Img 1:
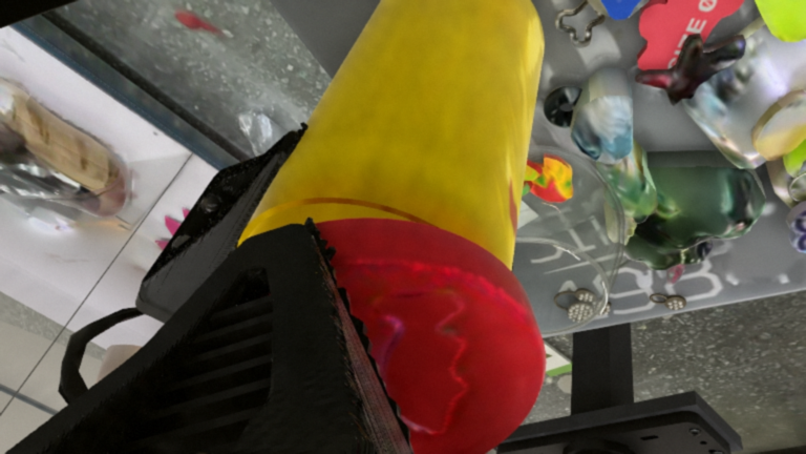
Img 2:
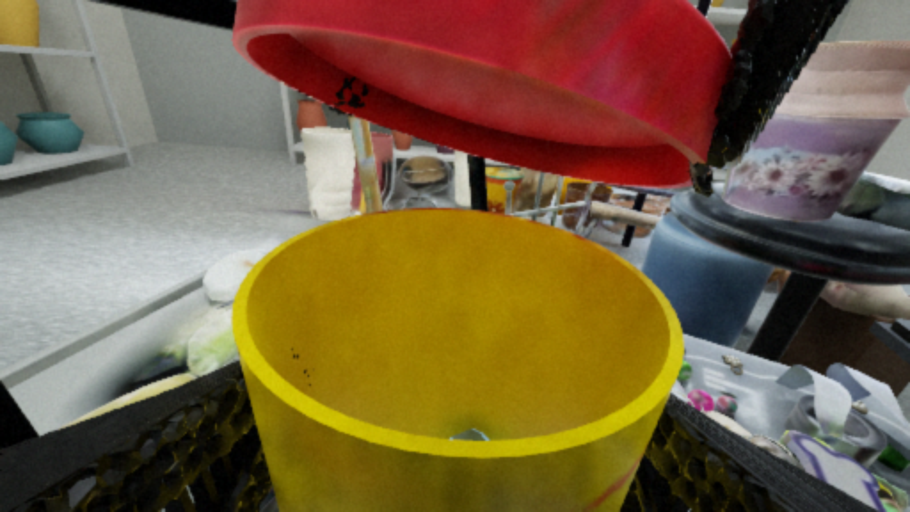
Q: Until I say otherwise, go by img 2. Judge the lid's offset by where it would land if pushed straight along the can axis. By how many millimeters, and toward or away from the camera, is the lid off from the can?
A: 14 mm away from the camera.
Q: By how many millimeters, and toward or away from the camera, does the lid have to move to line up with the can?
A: 14 mm toward the camera.
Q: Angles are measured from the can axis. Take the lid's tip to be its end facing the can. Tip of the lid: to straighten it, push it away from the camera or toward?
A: Away
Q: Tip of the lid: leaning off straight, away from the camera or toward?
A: Toward
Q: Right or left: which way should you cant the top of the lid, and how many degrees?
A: Left, 11 degrees
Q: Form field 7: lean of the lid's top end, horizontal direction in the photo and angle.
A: Right, 11°
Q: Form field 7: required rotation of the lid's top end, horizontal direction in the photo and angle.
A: Left, 11°
